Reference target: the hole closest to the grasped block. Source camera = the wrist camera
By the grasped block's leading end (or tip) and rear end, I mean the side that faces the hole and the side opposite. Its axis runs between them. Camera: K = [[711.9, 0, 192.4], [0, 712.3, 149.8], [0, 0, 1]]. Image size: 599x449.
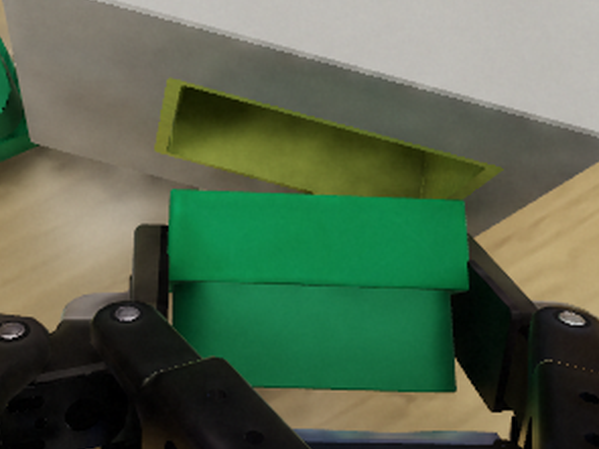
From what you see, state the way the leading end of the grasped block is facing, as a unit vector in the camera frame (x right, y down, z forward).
[0.03, -0.96, 0.28]

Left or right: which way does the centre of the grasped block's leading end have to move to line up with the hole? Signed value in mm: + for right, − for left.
-0.5

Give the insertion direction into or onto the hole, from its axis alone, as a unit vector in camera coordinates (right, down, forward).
[0.23, -0.88, 0.42]

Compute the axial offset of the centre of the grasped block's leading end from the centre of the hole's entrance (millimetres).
11.1

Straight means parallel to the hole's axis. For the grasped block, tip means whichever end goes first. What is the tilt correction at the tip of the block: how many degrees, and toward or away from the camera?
10° away from the camera

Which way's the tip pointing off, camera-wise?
Toward the camera.

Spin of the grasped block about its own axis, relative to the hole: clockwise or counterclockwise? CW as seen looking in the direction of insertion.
counterclockwise

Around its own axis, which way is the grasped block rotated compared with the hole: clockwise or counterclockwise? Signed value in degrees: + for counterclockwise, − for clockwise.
4

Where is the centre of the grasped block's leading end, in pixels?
(305, 209)

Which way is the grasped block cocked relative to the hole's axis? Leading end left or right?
left

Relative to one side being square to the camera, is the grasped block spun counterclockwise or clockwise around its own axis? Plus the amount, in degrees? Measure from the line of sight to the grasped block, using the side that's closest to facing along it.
11 degrees clockwise

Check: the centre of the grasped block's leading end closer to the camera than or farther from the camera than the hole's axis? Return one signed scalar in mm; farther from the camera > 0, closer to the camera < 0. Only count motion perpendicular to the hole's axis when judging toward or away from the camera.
3.9

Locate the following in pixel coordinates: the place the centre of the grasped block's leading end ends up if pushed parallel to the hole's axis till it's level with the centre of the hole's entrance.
(312, 166)

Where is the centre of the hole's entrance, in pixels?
(311, 159)

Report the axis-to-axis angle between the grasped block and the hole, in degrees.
15
